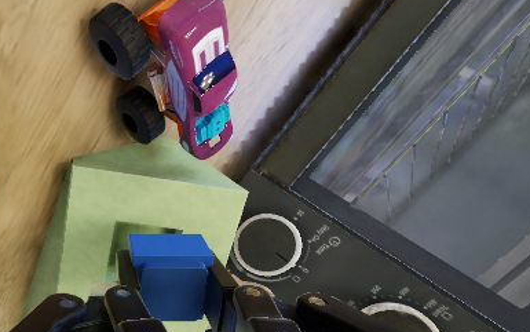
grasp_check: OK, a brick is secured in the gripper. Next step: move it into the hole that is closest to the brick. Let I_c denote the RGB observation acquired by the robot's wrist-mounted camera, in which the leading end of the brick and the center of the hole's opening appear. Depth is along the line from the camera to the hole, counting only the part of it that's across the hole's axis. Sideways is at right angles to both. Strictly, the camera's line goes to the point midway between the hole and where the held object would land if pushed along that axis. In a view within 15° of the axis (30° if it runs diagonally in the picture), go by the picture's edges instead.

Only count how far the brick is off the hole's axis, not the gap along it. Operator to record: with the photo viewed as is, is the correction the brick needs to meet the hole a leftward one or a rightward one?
Leftward
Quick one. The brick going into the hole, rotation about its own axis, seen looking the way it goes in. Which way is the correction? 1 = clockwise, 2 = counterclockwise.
1
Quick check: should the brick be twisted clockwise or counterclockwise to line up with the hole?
clockwise
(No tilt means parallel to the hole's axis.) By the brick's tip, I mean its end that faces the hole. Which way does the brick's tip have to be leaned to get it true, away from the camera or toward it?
Away
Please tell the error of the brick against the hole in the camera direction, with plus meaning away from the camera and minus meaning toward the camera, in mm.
-5.3 mm
